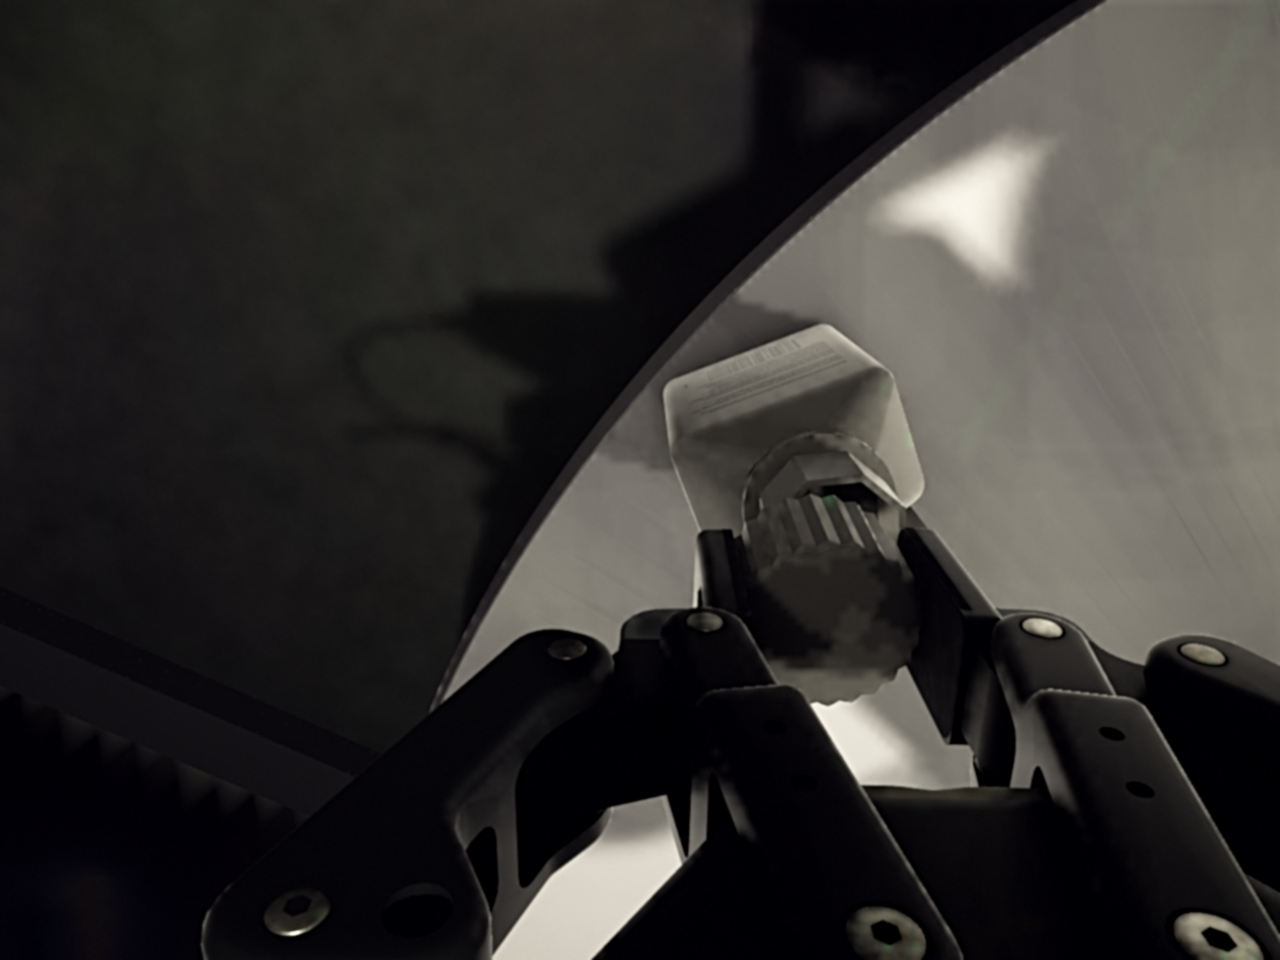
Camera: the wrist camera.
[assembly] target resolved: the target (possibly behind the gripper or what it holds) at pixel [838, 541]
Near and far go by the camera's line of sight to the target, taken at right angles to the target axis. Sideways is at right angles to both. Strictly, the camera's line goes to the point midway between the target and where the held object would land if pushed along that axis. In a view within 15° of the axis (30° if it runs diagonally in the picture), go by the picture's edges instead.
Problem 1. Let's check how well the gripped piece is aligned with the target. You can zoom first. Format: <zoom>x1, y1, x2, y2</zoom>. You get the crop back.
<zoom>620, 400, 950, 730</zoom>
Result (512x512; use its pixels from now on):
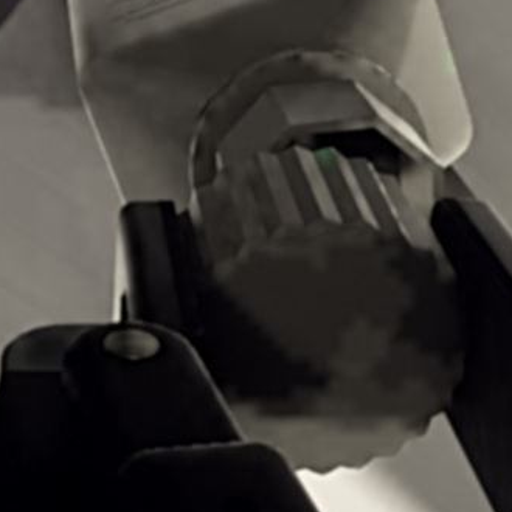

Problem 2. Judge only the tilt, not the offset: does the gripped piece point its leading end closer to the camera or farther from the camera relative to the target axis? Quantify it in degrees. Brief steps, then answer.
Leading end at (294, 271)
10 mm back along its center line: (309, 313)
If it were straight, that would be at (310, 308)
The difference has a component of 4.9 px farther from the camera
At about 7.95 px/mm, that's 4.9 / 7.95 = 0.6 mm
Its tail end leans asin(0.6 / 10) = 3° that way, so its leading end points closer to the camera
Answer: 3° closer

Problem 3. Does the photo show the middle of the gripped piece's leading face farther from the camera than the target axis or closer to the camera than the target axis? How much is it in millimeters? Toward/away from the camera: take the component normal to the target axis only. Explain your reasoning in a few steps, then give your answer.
Leading end at (294, 271), target at (339, 219)
Gap along the axis ≈ 5.4 mm
Pushed straight on, it lands at (286, 253)
Its miss has a component of 8.2 px farther from the camera
Scale that way ≈ 7.42 px/mm
Offset = 8.2 / 7.42 = 1.1 mm
Answer: 1.1 mm farther
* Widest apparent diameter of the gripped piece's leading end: 279 px
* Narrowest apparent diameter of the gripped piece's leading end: 240 px
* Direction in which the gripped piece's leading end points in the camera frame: [0.00, -0.38, 0.92]
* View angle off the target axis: 25°
